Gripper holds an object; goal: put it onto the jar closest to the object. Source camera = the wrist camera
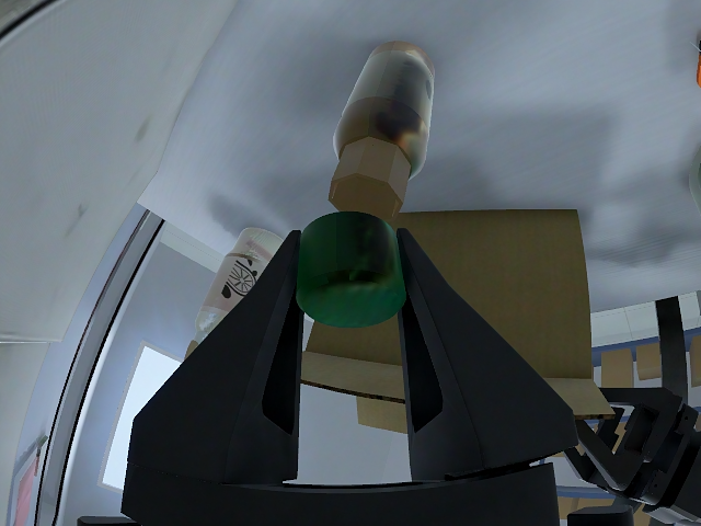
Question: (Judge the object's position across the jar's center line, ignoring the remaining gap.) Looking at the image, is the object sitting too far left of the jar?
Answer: Yes

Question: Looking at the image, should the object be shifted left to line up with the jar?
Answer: No

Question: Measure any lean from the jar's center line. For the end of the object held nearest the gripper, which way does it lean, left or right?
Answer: right

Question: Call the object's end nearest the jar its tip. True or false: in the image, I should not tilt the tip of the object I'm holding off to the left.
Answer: True

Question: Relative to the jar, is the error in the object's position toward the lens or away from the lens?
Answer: Away from the lens

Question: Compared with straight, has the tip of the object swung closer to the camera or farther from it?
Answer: farther
